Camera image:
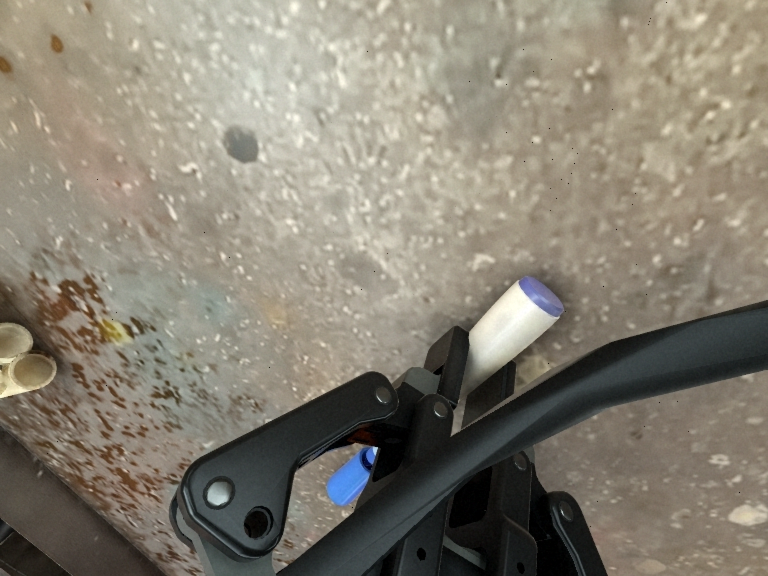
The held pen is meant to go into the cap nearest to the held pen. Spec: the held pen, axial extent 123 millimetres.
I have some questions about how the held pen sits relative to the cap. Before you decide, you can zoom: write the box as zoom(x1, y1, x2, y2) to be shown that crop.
zoom(310, 420, 410, 520)
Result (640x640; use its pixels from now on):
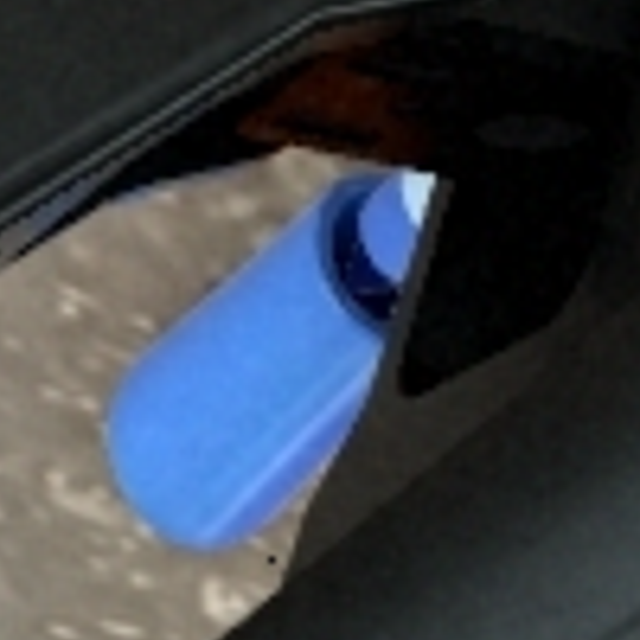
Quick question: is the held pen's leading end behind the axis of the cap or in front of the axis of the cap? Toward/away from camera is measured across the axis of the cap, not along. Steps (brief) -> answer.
Leading end at (354, 284), cap at (391, 256)
Gap along the axis ≈ 3.5 mm
Pushed straight in, it lands at (332, 305)
Its miss has a component of 76.6 px toward the viewer
Scale that way ≈ 10.12 px/mm
Offset = 76.6 / 10.12 = 7.6 mm
Answer: In front
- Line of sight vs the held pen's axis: 43 degrees
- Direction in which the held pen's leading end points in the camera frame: [-0.54, 0.71, 0.45]
